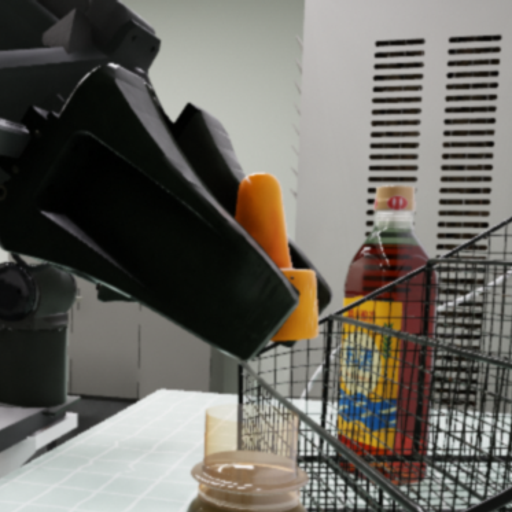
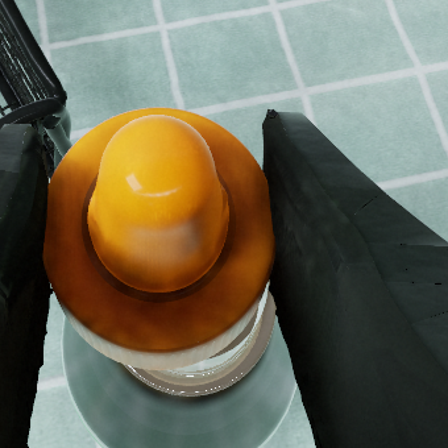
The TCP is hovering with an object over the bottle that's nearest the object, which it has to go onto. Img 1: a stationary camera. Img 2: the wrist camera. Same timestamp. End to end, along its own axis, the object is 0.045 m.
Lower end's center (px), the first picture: [260, 336]
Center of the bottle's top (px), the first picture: [249, 462]
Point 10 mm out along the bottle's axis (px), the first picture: [251, 426]
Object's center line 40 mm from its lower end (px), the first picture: [259, 190]
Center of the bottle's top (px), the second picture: [188, 291]
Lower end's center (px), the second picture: [159, 247]
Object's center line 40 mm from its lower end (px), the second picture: [157, 171]
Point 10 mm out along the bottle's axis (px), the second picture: [190, 280]
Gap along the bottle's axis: 34.2 mm
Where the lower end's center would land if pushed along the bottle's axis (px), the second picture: [158, 293]
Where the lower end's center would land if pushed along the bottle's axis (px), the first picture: [255, 458]
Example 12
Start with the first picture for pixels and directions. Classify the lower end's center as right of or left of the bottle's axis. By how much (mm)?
Right, 1.6 mm
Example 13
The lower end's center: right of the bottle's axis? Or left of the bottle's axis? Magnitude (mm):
Right, 1.6 mm
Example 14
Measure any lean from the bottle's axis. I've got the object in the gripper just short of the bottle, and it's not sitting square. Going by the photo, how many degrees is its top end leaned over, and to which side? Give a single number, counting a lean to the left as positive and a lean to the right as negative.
3°
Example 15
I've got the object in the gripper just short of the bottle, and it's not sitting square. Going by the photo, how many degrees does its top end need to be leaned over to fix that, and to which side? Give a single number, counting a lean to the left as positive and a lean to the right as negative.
-3°
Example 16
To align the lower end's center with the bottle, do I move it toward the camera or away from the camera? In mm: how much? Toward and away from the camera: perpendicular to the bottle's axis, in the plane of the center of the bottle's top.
Toward, 5.1 mm
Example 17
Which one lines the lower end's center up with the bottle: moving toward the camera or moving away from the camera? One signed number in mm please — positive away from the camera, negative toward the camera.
-5.1
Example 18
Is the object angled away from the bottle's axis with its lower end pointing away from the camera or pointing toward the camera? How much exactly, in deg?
Toward, 1°
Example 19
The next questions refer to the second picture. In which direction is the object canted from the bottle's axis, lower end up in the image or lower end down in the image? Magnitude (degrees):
Up, 3°
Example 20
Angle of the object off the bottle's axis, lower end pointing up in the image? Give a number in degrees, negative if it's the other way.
3
